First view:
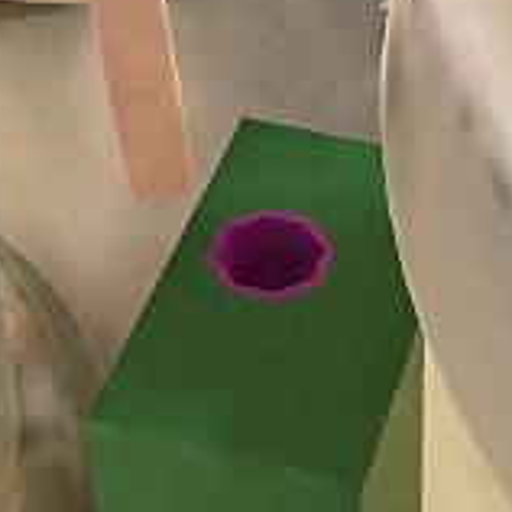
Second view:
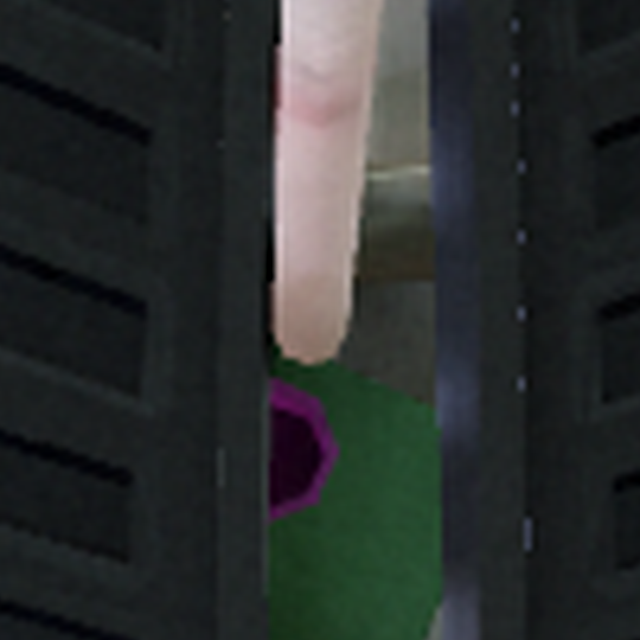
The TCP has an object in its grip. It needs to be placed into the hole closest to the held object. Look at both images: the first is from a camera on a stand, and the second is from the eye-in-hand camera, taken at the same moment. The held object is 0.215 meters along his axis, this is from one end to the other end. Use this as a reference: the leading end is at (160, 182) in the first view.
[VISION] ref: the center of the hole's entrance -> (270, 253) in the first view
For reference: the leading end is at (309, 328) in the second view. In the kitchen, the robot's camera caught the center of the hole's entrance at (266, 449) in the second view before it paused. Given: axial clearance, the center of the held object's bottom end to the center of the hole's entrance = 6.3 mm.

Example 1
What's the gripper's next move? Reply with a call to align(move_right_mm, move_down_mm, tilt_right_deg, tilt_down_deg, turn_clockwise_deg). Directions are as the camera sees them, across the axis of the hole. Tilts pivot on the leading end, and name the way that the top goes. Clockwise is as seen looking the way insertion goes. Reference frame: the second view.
align(-3.5, 8.9, -1, 4, 0)
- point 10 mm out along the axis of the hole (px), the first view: (268, 170)
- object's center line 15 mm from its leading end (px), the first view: (135, 45)
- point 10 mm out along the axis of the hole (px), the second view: (264, 444)
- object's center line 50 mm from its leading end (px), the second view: (313, 229)
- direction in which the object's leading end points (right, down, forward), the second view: [0.04, 0.31, 0.95]
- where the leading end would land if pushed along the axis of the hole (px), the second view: (309, 333)
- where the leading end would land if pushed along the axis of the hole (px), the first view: (165, 234)
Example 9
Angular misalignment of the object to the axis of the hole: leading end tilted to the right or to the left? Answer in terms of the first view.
right
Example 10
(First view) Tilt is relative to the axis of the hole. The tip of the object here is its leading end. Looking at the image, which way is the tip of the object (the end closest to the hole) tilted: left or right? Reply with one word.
right
